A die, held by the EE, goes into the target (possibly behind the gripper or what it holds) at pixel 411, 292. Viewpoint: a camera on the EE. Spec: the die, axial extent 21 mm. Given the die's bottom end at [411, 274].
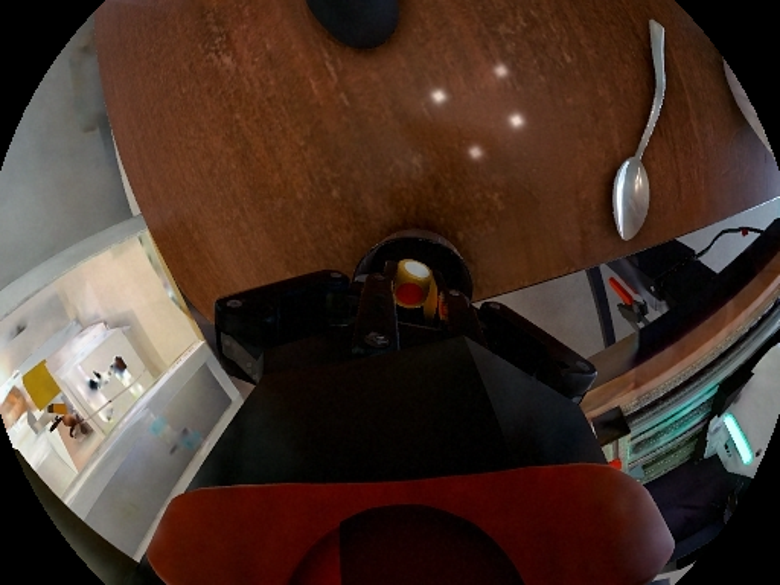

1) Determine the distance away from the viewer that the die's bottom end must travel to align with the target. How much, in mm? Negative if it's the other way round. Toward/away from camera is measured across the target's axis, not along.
+20.7
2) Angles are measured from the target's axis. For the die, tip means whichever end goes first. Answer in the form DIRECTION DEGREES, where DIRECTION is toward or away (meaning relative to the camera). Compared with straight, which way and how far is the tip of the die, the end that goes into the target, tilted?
toward 5
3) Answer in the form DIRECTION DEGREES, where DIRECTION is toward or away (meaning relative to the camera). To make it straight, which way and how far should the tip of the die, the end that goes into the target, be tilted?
away 5
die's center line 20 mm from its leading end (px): [409, 292]
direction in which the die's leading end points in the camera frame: [0.10, -0.56, 0.82]
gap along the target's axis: 14.2 mm
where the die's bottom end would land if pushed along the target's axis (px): [413, 265]
